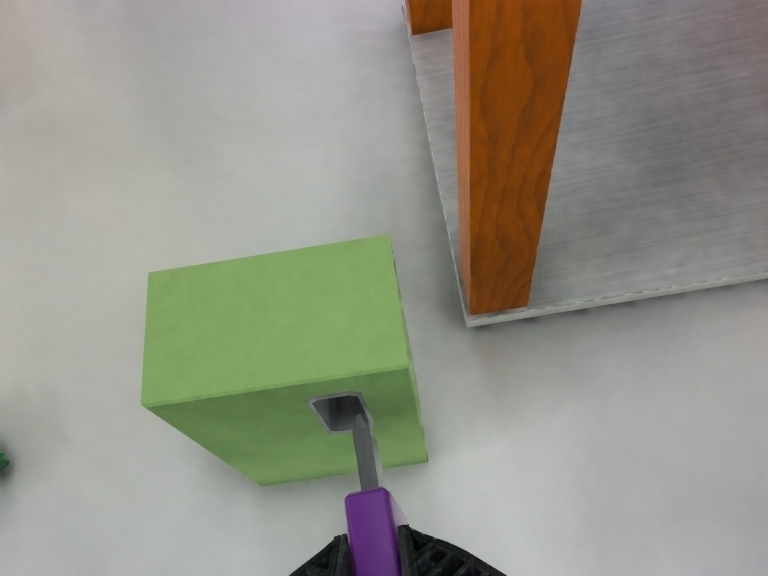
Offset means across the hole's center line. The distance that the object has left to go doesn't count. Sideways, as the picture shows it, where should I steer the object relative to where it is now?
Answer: Further left
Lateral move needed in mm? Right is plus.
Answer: -4.1 mm
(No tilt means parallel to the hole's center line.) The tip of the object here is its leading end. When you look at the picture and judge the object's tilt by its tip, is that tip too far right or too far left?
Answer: The tip is too far left.
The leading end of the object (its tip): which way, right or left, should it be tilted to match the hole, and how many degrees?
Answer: Right, 3°
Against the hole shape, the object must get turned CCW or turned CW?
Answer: CW
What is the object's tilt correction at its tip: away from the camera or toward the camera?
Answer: The tip needs 5° toward the camera.
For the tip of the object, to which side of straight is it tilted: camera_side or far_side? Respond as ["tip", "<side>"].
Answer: ["tip", "far_side"]
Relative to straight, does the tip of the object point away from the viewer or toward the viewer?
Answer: away
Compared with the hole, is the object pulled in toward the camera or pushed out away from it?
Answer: Pulled in
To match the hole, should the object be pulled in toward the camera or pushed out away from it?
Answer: Pushed out
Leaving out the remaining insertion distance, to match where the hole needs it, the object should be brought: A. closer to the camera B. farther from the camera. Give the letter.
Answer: B
